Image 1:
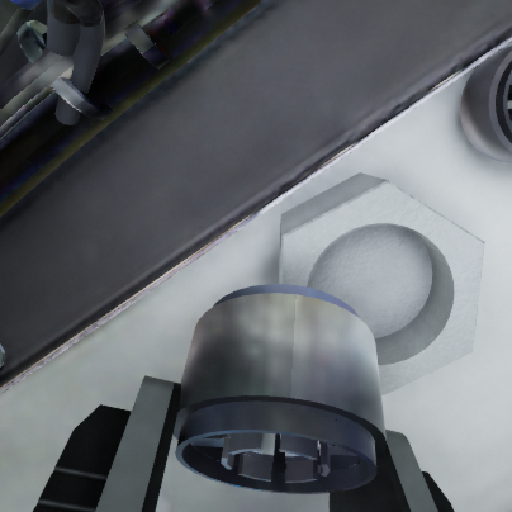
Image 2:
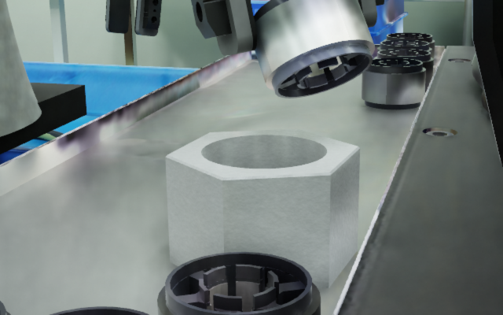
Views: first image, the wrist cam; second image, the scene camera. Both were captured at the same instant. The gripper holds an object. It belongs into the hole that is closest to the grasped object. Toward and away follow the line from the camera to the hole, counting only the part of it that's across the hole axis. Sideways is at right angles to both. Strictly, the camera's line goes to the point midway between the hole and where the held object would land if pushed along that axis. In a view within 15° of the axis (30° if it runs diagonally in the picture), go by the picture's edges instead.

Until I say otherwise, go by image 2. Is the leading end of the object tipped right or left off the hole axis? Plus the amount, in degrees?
Right, 18°
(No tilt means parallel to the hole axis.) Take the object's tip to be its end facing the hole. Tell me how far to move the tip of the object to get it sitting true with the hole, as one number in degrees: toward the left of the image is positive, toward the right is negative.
18°
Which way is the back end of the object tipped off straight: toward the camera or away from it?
The back end is tipped away from the camera.
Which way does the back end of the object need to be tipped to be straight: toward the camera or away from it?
The back end needs to be tipped toward the camera.
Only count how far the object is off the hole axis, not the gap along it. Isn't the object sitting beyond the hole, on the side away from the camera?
Yes
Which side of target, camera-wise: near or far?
Far.
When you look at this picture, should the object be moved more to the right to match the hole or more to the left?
left
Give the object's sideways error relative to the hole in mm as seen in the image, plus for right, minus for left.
+18.2 mm
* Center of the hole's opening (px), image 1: (380, 296)
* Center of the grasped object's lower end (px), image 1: (284, 331)
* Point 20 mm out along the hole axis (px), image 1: (405, 332)
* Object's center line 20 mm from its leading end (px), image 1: (276, 439)
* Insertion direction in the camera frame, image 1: [0.00, -0.14, 0.99]
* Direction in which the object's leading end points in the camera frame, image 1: [0.08, -0.67, 0.74]
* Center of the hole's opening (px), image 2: (264, 150)
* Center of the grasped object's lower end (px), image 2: (323, 76)
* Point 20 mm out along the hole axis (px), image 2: (263, 84)
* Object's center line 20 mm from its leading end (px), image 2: (303, 19)
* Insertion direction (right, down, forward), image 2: [0.01, 0.96, 0.28]
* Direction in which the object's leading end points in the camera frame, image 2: [0.30, 0.93, -0.24]
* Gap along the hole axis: 19.4 mm
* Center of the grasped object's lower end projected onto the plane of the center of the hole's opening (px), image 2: (323, 136)
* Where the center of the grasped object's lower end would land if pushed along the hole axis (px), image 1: (283, 297)
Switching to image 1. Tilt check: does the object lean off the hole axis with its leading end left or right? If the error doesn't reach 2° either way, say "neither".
Right
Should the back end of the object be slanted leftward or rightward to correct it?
It should be slanted rightward.
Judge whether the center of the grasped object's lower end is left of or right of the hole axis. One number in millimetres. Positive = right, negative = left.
-23.1
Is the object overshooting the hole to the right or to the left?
left
